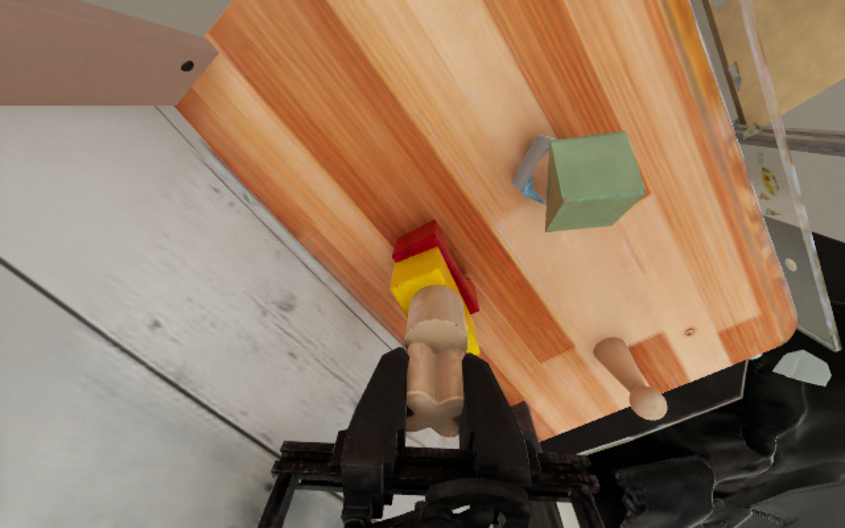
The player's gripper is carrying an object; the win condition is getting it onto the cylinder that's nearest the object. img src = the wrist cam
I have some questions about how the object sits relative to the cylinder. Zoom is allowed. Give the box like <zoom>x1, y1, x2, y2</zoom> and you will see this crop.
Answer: <zoom>360, 270, 520, 430</zoom>
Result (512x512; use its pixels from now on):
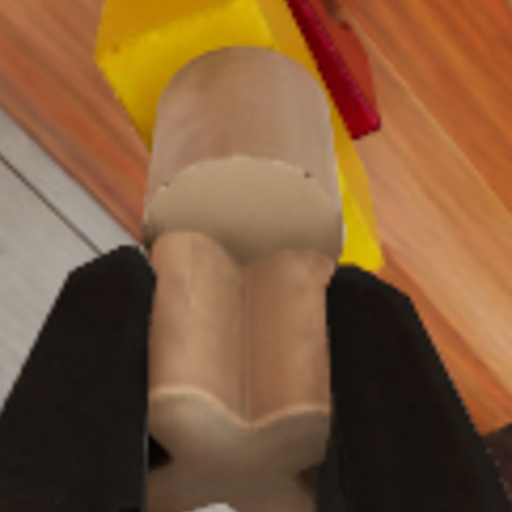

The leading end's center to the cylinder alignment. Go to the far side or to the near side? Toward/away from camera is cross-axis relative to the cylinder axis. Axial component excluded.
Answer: near side

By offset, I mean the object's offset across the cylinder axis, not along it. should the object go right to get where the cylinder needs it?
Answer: yes

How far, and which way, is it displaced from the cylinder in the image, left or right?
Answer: 2 mm left

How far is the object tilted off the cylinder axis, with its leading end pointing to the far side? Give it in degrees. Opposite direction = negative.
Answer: -4.7

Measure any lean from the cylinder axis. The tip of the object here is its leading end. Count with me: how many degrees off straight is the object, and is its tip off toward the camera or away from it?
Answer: 4.7 degrees, toward the camera.

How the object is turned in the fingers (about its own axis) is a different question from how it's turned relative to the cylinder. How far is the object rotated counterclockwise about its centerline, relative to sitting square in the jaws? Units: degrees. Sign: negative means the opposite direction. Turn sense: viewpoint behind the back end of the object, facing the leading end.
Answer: -7.6

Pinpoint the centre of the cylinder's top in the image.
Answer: [243, 239]

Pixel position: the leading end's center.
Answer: [231, 305]

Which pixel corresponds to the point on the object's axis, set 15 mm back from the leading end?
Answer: [232, 396]

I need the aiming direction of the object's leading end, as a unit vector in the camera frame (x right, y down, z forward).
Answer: [0.02, -0.52, 0.85]

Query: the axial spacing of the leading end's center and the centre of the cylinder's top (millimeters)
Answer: 2 mm

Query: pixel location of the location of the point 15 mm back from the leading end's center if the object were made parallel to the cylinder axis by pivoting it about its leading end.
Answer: [231, 390]

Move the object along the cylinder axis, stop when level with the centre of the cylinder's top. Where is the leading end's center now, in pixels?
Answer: [232, 297]
